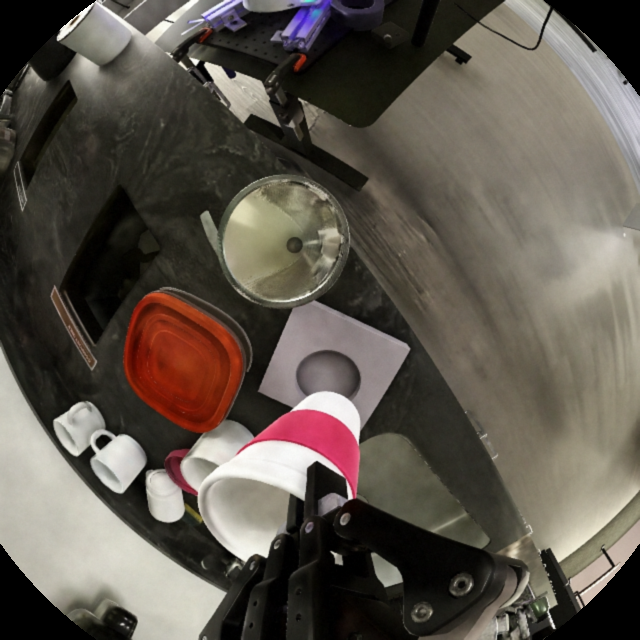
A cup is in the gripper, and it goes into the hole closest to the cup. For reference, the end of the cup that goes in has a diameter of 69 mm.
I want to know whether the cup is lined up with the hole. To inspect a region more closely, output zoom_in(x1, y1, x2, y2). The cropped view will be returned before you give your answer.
zoom_in(160, 290, 510, 640)
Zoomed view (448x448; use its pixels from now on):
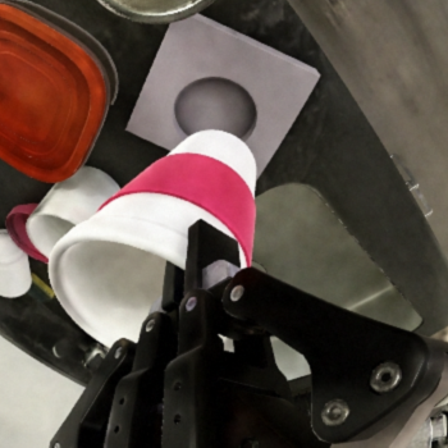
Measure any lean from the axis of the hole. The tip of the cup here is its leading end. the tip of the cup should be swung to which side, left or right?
left
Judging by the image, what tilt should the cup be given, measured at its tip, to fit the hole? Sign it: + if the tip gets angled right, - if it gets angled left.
-10°
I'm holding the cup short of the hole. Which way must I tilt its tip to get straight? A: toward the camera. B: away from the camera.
A
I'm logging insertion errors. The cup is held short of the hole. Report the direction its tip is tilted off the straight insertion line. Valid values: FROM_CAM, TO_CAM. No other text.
FROM_CAM
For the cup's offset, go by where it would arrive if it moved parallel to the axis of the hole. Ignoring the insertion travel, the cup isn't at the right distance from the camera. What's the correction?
Bring it closer to the camera.
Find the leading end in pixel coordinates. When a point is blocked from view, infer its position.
(215,167)
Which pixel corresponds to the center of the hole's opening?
(214,116)
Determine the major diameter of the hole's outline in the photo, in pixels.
85
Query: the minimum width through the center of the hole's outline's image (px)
75
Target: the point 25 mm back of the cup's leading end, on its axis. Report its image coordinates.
(208,181)
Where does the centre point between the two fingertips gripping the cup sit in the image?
(203,240)
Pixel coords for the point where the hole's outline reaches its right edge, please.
(256,120)
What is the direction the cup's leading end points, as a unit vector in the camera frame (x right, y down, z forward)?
[0.24, -0.06, 0.97]
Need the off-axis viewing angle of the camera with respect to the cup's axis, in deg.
28
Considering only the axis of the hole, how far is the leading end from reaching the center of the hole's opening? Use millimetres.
Can't tell exactly from this far: about 16 to 48 mm. A closer look would help.
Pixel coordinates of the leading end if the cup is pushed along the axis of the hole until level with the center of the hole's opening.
(217,145)
